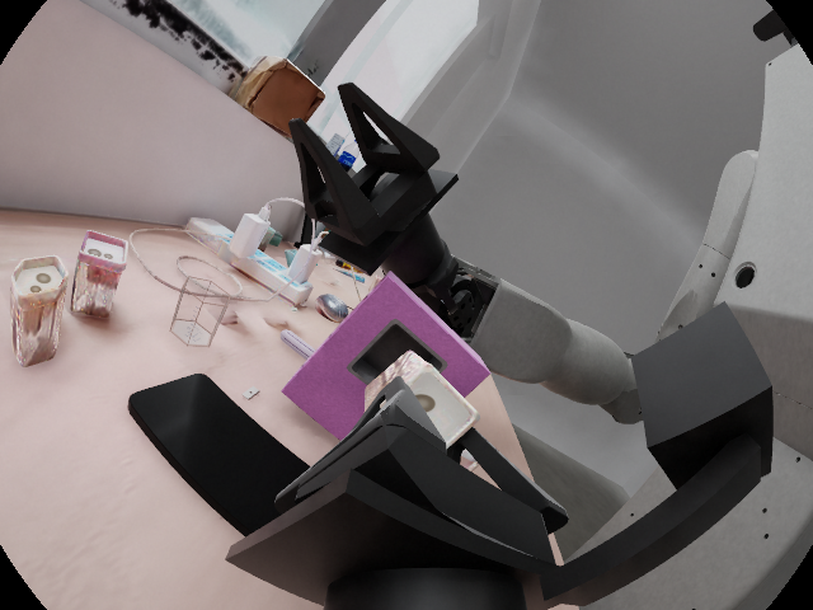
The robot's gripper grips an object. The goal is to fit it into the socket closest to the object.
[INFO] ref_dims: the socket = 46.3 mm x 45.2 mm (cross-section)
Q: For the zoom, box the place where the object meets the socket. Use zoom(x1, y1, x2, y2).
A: zoom(290, 270, 480, 460)
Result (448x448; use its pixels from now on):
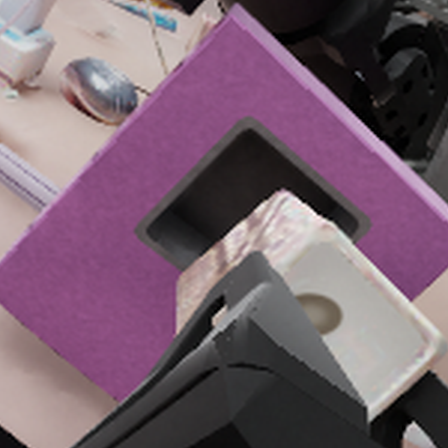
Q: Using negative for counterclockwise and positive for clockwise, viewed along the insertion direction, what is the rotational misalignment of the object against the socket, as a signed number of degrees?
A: +6°
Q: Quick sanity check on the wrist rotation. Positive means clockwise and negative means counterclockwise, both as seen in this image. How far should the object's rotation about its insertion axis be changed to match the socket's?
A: -6°
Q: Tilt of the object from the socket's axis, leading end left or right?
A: Left
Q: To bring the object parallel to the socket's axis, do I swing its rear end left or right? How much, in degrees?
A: 9° left
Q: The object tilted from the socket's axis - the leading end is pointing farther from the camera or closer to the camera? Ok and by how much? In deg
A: 6° farther
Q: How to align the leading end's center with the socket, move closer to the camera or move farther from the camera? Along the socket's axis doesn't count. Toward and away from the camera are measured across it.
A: Closer
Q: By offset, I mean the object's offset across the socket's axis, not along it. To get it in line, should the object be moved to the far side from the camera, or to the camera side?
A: To the camera side, 4.1 mm.
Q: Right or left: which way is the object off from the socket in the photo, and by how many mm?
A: Right, 6.3 mm
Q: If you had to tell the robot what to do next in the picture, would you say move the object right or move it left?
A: I'd say move it left.
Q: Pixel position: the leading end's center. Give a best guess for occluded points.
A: (275, 280)
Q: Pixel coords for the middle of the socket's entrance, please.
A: (252, 229)
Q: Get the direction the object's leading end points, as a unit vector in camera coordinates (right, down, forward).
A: [-0.18, -0.08, 0.98]
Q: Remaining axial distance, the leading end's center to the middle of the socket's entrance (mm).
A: 26.3 mm
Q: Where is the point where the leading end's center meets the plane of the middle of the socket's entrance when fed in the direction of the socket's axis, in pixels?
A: (274, 242)
